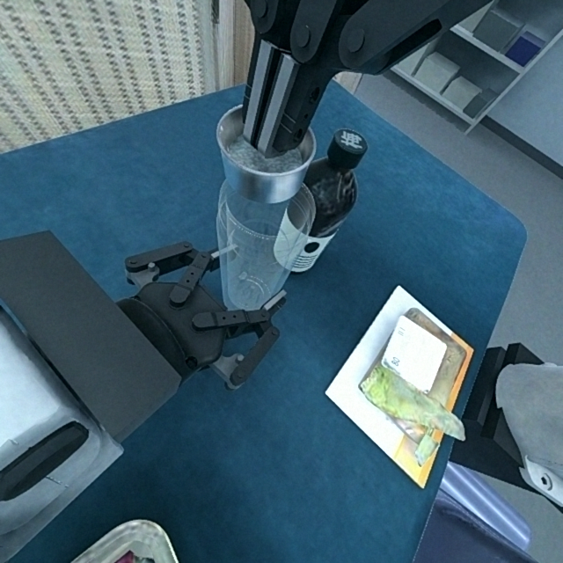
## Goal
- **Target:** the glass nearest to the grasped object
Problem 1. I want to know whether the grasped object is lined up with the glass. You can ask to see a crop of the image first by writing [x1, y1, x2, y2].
[150, 120, 310, 280]
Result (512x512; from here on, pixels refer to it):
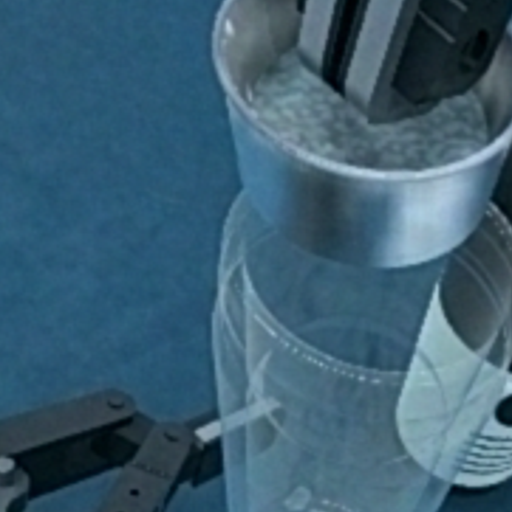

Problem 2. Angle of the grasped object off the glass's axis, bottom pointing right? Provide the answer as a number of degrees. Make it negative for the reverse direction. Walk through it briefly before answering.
Bottom at (367, 164)
10 mm back along its center line: (372, 118)
If it were straight, that would be at (375, 115)
The difference has a component of 3.2 px left
At about 5.85 px/mm, that's 3.2 / 5.85 = 0.5 mm
Its top leans asin(0.5 / 10) = 3° that way, so its bottom points right
Answer: 3

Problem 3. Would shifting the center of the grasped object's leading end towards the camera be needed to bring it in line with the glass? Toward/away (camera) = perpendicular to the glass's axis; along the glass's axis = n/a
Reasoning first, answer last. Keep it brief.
Bottom at (367, 164), glass at (384, 255)
Gap along the axis ≈ 11.3 mm
Pushed straight in, it lands at (360, 211)
Its miss has a component of 36.8 px away from the camera
Scale that way ≈ 3.68 px/mm
Offset = 36.8 / 3.68 = 10.0 mm
Answer: Yes

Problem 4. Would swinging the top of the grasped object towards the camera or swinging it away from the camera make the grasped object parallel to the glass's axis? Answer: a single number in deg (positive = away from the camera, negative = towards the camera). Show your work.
Bottom at (367, 164)
10 mm back along its center line: (372, 118)
If it were straight, that would be at (375, 115)
The difference has a component of 3.1 px towards the camera
At about 3.8 px/mm, that's 3.1 / 3.8 = 0.8 mm
Its top leans asin(0.8 / 10) = 5° that way, so its bottom points away from the camera
Answer: 5

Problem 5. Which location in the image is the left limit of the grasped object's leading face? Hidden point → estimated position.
(240, 136)

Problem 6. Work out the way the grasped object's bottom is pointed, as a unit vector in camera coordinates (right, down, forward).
[-0.15, 0.34, 0.93]

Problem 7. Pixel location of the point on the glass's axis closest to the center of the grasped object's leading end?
(394, 210)
